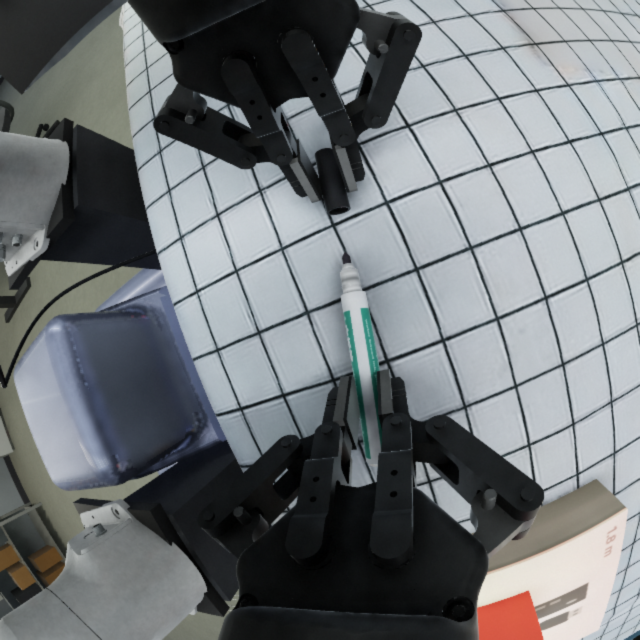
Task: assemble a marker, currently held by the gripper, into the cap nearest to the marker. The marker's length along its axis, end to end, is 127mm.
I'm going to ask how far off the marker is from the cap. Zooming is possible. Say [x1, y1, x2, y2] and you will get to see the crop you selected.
[270, 160, 400, 290]
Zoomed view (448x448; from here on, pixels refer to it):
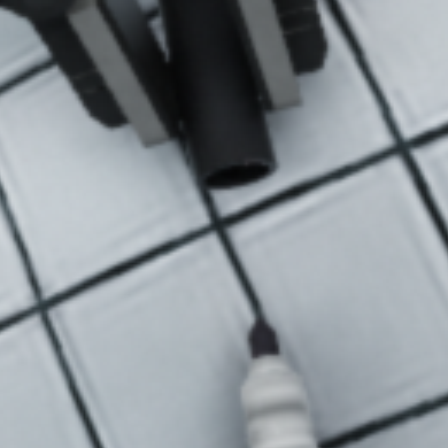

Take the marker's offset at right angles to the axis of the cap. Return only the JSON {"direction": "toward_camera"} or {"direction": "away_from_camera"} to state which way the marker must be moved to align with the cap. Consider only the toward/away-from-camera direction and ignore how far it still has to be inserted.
{"direction": "away_from_camera"}

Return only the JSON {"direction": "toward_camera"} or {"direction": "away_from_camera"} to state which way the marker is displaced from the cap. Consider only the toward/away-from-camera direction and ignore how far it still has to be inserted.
{"direction": "toward_camera"}
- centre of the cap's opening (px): (236, 175)
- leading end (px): (258, 318)
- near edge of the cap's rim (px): (234, 165)
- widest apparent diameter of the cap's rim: 66 px
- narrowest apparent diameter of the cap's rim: 20 px
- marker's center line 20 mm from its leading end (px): (279, 427)
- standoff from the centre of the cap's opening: 28.0 mm
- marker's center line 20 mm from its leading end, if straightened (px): (283, 429)
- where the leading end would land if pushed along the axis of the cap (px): (224, 169)
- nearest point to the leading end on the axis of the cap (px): (270, 320)
